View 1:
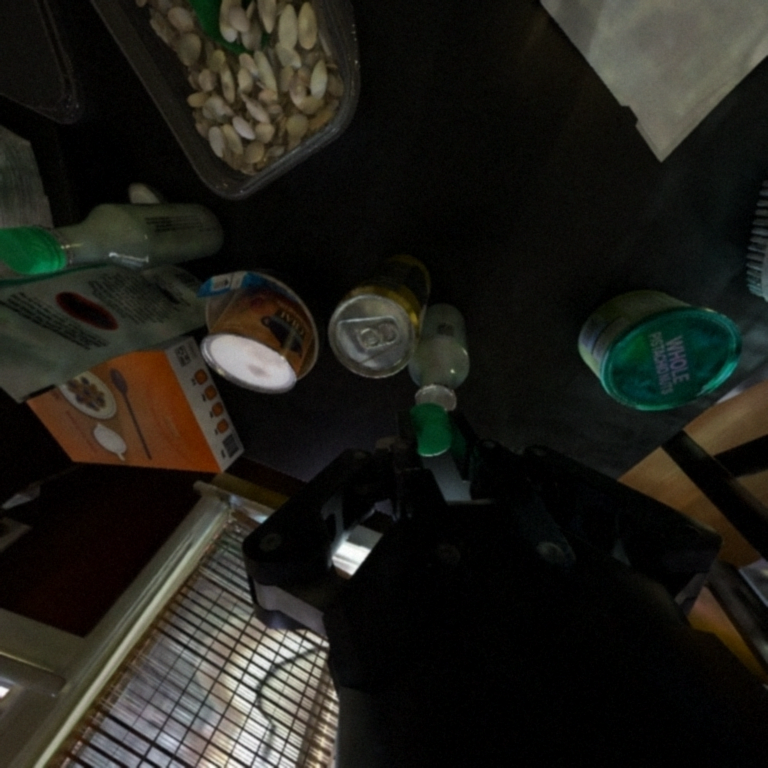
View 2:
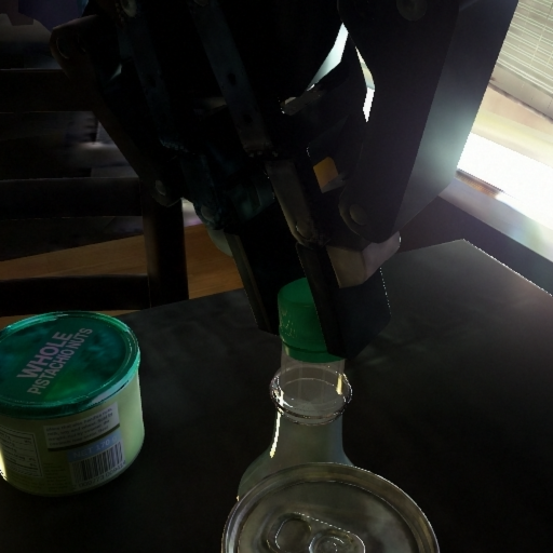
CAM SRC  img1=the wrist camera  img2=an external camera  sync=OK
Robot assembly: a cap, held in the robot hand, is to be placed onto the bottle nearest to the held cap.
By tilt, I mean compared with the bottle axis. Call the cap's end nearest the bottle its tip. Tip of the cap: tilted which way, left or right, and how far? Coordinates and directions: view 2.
8° to the right
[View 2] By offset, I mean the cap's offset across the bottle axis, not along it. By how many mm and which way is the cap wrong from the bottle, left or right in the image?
3.1 mm right
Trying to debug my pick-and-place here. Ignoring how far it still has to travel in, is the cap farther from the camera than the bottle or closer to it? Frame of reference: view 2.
Closer
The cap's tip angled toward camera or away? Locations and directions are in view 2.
toward
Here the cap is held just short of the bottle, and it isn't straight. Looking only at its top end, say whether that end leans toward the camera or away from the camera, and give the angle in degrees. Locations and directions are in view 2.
Away from the camera, 9°
